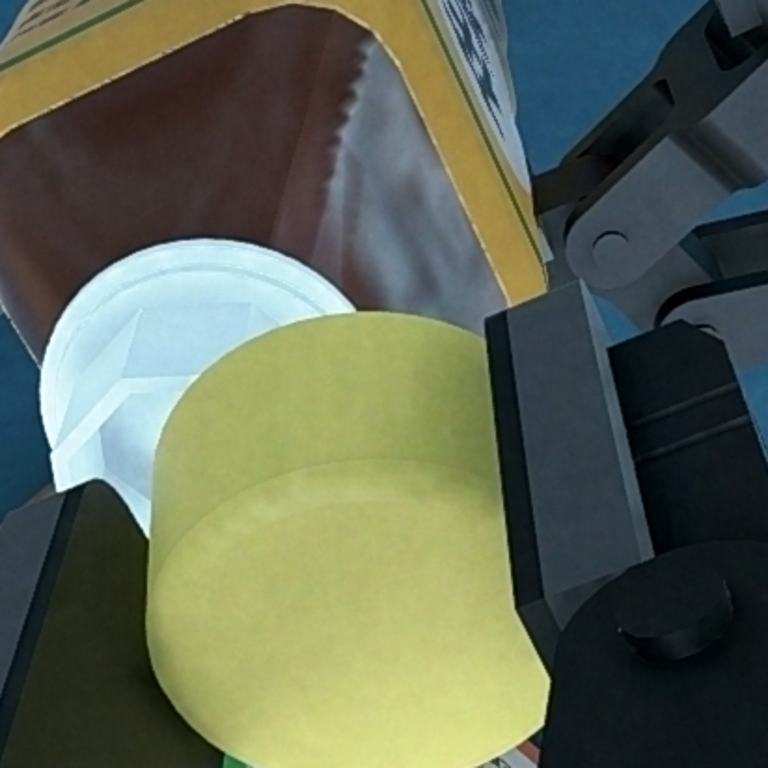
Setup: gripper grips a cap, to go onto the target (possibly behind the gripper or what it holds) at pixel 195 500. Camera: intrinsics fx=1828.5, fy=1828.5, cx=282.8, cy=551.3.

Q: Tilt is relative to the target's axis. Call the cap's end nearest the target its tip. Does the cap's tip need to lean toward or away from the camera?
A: It needs to lean away from the camera.
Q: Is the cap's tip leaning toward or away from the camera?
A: It's leaning toward the camera.
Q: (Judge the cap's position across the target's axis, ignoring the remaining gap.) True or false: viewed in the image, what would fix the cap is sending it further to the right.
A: False
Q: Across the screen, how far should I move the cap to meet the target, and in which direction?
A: 13.0 mm to the left
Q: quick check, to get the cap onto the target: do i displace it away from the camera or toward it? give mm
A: away from the camera, 14.0 mm
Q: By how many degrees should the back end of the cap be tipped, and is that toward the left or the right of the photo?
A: 4.9°, toward the left.
